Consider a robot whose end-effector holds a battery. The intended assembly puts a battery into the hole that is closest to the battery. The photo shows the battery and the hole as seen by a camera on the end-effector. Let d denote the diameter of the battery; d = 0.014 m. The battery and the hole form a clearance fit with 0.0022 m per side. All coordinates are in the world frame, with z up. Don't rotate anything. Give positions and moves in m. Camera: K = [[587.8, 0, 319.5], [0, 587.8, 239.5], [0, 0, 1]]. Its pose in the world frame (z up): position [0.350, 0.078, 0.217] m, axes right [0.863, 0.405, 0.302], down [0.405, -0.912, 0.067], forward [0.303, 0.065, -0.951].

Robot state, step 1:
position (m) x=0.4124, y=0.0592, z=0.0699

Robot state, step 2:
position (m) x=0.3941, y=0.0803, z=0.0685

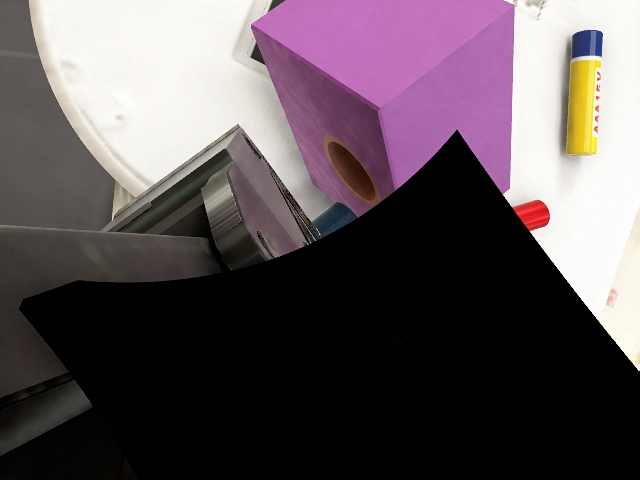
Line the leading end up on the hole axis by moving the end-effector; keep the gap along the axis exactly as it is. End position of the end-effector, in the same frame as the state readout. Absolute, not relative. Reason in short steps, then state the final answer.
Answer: Now at x=0.3941, y=0.0803, z=0.0685
Move by x=-0.0103, y=0.0055, z=0.0044
x: 0.3941 - 0.0103 = 0.3838
y: 0.0803 + 0.0055 = 0.0858
z: 0.0685 + 0.0044 = 0.0729
Final answer: x=0.3838, y=0.0858, z=0.0729
